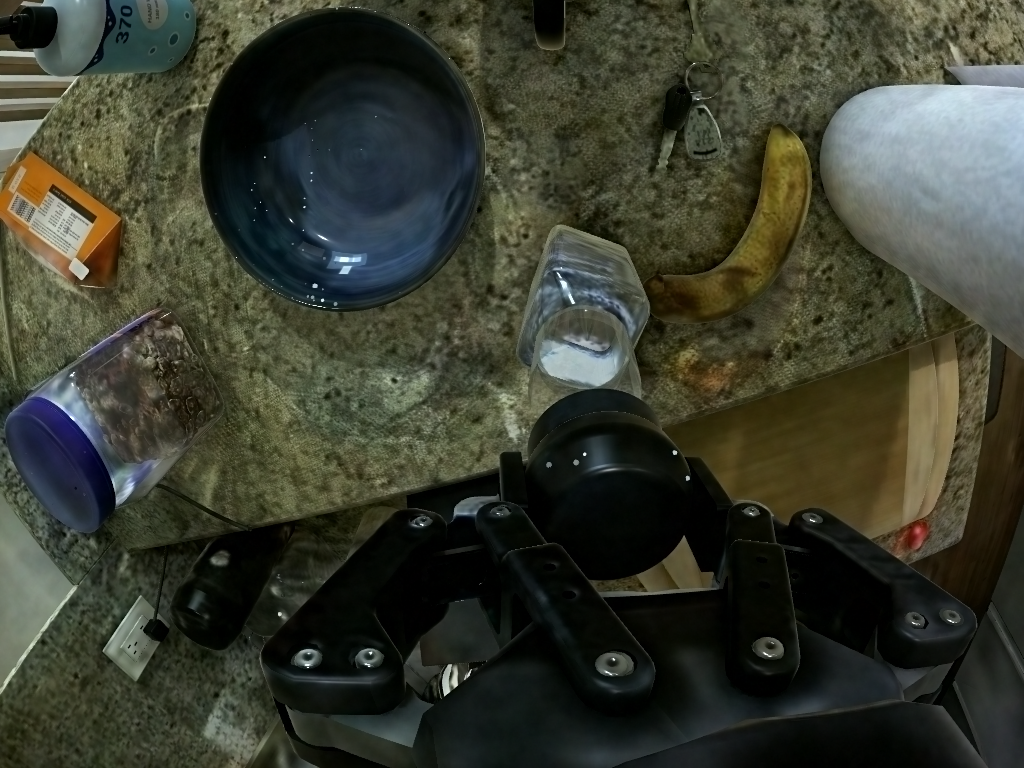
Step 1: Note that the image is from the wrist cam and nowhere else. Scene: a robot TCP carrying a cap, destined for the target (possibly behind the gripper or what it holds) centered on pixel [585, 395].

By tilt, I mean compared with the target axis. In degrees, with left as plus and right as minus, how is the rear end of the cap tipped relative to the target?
-5°

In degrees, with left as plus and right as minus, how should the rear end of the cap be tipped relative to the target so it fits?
+5°

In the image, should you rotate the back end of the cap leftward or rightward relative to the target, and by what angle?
Leftward, 5°

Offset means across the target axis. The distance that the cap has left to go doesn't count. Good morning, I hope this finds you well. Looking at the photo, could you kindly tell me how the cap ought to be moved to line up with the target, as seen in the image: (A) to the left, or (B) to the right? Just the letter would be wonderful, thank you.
A

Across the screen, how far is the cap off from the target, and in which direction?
3.1 mm to the right

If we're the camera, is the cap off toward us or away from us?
away from us

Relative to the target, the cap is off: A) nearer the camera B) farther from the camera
B
